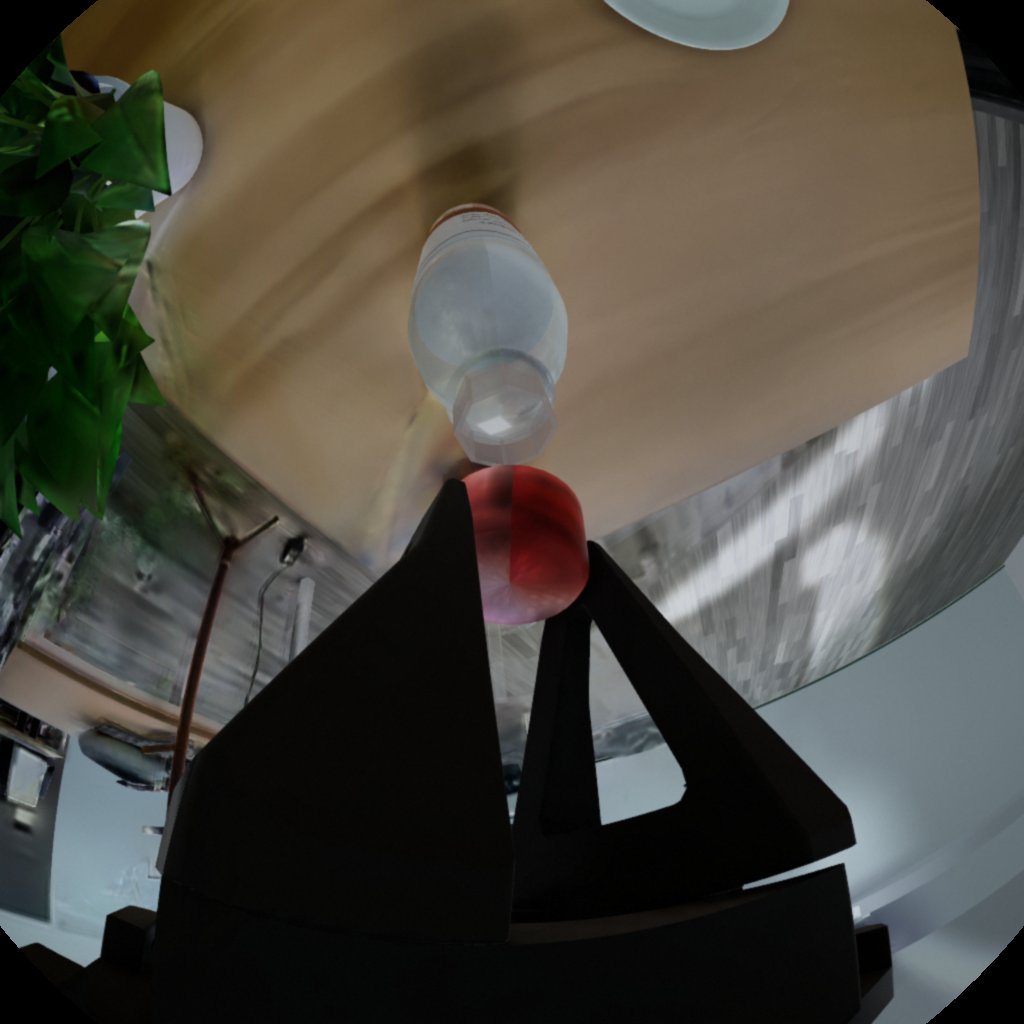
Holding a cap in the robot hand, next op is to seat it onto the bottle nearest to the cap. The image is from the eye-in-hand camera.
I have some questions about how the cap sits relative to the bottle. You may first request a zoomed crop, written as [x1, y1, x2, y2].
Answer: [340, 310, 690, 660]
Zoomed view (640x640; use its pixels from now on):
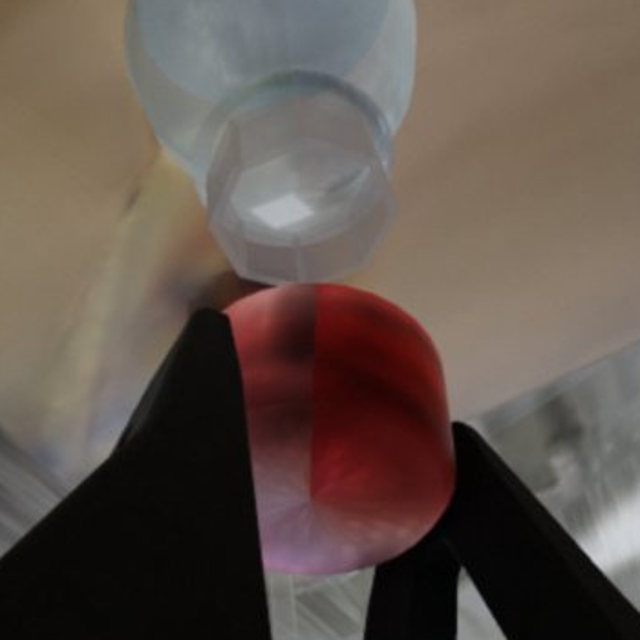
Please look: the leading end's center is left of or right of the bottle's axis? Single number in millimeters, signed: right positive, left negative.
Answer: -3
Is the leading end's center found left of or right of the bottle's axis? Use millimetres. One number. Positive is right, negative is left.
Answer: -3
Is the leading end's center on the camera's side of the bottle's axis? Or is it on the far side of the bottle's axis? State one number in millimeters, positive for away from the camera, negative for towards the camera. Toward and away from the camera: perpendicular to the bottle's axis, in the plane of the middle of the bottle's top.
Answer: 6
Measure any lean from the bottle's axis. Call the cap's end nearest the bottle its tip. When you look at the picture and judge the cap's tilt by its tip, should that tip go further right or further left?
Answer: The tip should go further left.
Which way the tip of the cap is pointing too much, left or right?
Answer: It points too much to the right.
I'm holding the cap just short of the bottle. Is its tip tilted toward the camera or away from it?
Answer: Away from the camera.
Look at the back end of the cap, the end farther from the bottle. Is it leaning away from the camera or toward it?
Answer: Toward it
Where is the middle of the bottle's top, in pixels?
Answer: (303, 219)
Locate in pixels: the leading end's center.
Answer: (314, 390)
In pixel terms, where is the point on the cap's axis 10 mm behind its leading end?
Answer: (313, 451)
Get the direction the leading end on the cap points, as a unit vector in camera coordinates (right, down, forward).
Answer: [0.02, -0.67, 0.74]
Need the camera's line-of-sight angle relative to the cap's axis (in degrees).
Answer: 44
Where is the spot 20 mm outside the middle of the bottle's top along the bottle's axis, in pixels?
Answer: (322, 314)
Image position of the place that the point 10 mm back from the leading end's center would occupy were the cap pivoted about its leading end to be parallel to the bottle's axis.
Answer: (325, 455)
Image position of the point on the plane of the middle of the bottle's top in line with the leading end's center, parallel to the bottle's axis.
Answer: (291, 253)
